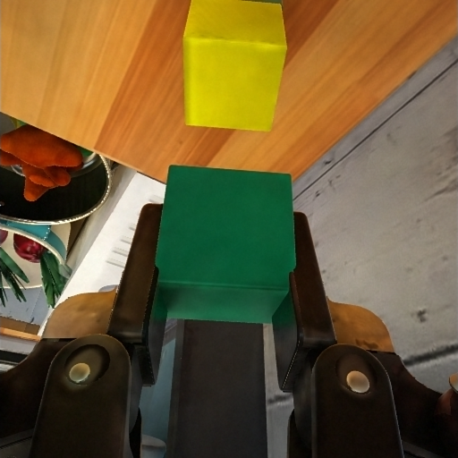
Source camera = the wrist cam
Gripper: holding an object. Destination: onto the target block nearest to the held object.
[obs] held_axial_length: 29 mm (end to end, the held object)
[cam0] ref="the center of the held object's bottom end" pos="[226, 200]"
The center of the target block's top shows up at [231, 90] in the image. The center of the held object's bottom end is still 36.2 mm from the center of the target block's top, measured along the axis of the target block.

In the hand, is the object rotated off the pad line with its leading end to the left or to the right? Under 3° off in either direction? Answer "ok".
ok

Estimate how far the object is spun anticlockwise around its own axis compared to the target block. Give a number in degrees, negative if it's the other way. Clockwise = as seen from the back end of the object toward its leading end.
0

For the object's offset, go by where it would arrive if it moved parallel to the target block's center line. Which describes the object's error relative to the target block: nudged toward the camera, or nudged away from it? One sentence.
It's nudged away from the camera.

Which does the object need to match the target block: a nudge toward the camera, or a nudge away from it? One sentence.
It needs a nudge toward the camera.

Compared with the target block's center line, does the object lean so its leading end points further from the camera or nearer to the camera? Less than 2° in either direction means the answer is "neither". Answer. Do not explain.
Nearer

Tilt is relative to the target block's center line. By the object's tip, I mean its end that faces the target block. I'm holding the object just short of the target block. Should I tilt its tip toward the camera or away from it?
Away from the camera.

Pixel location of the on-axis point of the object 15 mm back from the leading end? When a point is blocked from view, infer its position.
[224, 251]

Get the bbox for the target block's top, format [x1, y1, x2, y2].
[182, 37, 288, 132]

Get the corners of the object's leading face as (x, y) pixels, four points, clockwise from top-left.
[168, 163], [292, 172], [271, 229], [175, 222]

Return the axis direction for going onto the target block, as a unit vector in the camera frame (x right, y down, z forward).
[0.03, -0.79, 0.61]

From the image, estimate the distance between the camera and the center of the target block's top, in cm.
12.1 cm

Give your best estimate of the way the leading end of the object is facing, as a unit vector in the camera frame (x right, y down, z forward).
[0.04, -0.88, 0.46]
